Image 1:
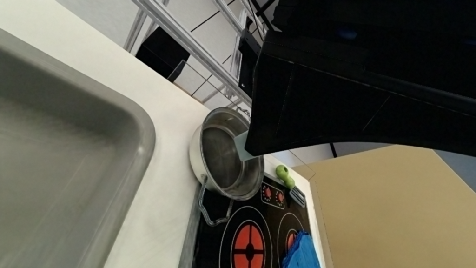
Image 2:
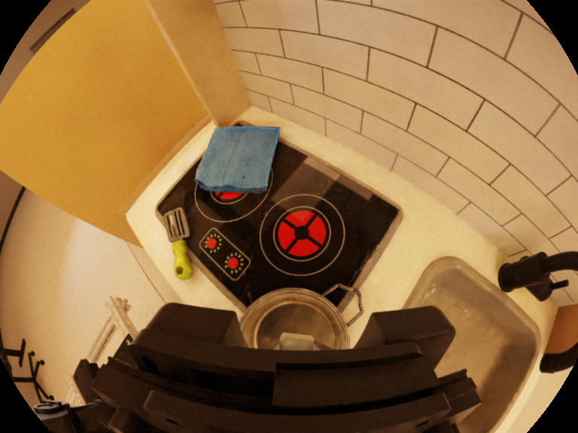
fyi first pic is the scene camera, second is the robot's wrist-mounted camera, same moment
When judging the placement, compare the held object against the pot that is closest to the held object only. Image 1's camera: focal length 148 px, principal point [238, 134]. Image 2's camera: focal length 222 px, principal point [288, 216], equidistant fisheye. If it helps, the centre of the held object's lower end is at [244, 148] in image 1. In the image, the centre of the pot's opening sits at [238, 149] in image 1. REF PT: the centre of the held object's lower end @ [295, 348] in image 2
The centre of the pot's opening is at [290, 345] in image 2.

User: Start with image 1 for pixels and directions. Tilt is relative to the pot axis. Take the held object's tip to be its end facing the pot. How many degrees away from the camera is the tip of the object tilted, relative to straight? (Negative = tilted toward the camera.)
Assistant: 7°
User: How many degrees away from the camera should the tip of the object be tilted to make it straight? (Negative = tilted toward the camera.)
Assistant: -7°
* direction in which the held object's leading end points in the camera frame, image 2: [0.04, 0.36, 0.93]
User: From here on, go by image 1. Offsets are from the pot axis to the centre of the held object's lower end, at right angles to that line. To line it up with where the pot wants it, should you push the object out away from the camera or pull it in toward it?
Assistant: Push out
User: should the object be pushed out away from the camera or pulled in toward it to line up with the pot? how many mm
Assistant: pushed out away from the camera, 6.6 mm
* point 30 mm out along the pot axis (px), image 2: [283, 352]
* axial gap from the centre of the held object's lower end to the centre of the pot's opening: 12.6 mm
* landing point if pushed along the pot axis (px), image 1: [235, 151]
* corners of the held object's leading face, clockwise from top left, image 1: [232, 138], [248, 135], [255, 157], [239, 162]
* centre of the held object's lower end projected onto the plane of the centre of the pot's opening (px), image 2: [297, 345]
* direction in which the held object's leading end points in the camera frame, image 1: [-0.65, 0.35, 0.67]
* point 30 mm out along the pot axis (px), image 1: [261, 141]
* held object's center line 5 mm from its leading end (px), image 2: [295, 349]
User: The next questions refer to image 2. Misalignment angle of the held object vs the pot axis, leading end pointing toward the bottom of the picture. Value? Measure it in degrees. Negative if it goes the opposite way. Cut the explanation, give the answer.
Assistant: -2
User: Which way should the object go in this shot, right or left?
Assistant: It should go left.
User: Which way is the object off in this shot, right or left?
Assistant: It's off to the right.
